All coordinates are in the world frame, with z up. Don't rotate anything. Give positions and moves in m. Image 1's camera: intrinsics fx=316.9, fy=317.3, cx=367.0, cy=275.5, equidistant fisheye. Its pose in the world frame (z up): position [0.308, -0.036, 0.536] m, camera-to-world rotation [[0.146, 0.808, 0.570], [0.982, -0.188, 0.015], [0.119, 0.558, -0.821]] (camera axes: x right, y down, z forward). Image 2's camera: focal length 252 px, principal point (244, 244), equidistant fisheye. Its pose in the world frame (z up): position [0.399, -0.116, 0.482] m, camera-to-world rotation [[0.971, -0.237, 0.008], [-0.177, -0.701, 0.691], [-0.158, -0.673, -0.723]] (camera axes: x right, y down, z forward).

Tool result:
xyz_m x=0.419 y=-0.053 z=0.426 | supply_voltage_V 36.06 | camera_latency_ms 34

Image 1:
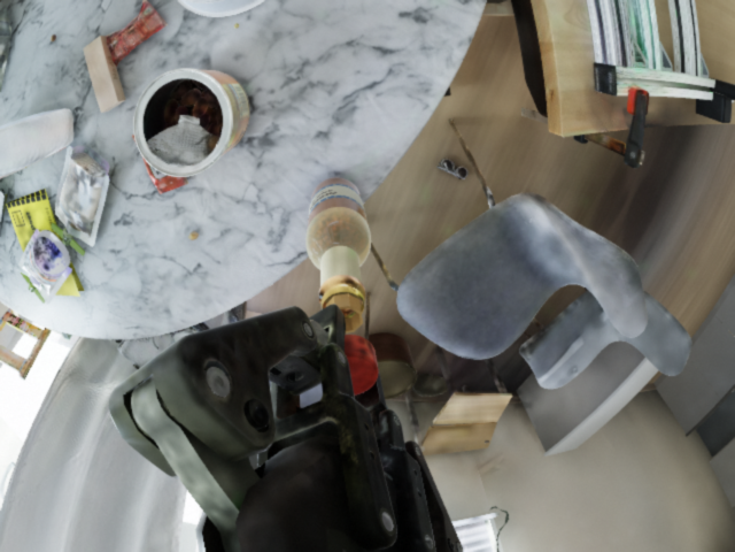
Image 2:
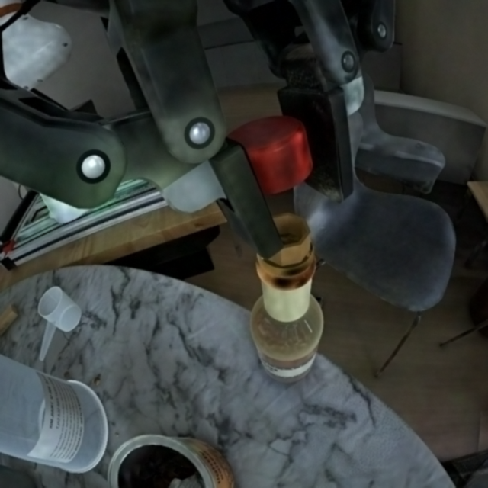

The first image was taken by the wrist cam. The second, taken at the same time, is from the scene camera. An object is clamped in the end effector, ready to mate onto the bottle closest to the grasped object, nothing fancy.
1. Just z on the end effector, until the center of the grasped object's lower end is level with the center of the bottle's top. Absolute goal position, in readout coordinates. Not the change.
x=0.419 y=-0.053 z=0.399

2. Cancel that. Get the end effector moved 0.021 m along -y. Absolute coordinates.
x=0.419 y=-0.074 z=0.426
